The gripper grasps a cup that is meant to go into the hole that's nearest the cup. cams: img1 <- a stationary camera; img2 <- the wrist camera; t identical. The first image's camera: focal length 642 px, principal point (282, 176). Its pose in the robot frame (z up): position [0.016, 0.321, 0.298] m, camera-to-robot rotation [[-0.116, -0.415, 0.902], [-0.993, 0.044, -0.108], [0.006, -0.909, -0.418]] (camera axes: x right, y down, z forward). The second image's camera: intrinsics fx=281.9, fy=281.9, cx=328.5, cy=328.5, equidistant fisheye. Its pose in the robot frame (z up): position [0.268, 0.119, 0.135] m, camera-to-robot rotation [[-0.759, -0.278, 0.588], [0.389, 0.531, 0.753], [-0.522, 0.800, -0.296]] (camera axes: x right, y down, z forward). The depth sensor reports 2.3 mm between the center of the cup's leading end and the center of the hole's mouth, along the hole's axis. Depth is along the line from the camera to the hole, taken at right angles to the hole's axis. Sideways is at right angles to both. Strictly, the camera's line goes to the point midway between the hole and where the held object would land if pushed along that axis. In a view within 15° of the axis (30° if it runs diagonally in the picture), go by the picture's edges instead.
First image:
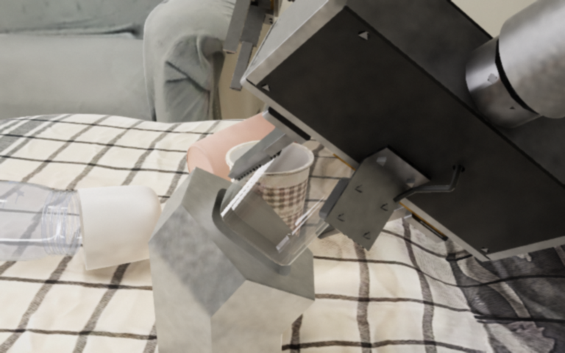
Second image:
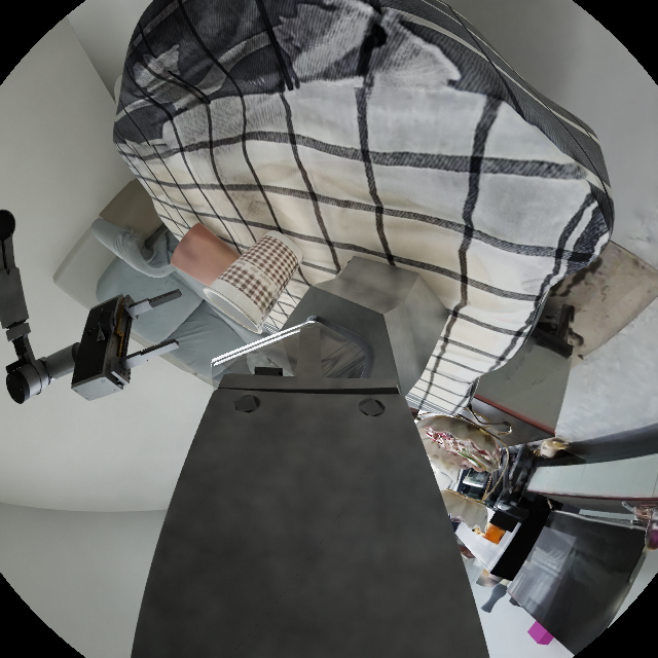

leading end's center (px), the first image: (256, 227)
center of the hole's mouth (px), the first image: (253, 230)
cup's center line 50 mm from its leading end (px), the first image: (304, 172)
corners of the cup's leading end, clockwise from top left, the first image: (227, 186), (291, 235), (287, 273), (215, 219)
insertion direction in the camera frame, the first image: [-0.63, 0.71, 0.31]
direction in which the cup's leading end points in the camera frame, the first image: [-0.63, 0.72, 0.29]
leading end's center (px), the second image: (330, 362)
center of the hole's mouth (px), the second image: (333, 362)
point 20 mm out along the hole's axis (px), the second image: (316, 372)
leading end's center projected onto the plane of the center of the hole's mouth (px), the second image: (332, 361)
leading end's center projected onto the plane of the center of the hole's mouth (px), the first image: (254, 230)
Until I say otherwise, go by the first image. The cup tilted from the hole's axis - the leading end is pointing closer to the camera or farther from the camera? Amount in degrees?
closer, 1°
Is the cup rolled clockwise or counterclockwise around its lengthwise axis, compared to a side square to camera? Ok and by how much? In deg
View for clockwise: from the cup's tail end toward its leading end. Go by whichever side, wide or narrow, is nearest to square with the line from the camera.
counterclockwise, 12°
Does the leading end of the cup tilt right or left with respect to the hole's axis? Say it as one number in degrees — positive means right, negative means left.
1
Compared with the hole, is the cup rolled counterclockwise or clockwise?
clockwise
